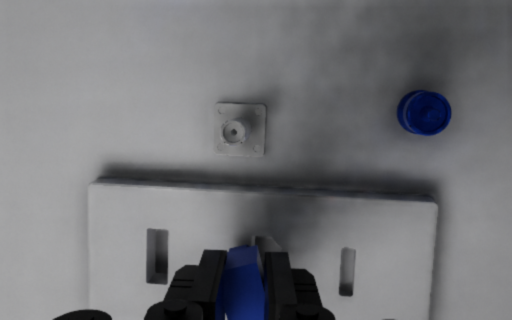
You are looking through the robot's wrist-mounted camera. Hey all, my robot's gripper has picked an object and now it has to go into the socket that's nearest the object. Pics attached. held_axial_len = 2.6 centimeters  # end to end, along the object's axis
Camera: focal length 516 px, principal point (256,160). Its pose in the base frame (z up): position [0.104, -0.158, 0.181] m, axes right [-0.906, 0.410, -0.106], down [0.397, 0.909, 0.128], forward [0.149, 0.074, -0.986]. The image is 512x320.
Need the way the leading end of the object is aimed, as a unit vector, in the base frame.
[0.08, -0.05, -0.99]

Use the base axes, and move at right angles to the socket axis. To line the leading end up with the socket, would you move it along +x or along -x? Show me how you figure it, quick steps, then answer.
Move right ≈ 5.5 mm, along [-0.75, 0.66, 0.00]
Move to the far side ≈ -2.9 mm, along [0.66, 0.75, 0.00]
x: 5.5 × -0.75 + -2.9 × 0.66 = -6.0 mm
=> -x

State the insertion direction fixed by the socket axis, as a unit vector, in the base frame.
[0.00, 0.00, -1.00]

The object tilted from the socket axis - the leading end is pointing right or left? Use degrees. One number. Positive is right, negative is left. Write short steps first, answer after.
Leading end at (247,268)
20 mm back along its center line: (245,292)
If it were straight, that would be at (238,291)
The difference has a component of 6.8 px right
At about 3.4 px/mm, that's 6.8 / 3.4 = 2.0 mm
Its tail end leans asin(2.0 / 20) = 6° that way, so its leading end points left
=> -6

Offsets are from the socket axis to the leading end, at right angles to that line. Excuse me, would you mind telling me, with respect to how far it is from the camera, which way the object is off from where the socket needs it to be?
Too far from the camera

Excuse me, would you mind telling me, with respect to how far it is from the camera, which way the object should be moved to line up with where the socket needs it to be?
Nearer the camera
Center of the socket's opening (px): (265,263)
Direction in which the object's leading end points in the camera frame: [0.01, -0.14, 0.99]
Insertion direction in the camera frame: [0.11, -0.13, 0.99]
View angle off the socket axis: 19°
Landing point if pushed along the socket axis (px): (247,266)
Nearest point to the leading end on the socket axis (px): (265,265)
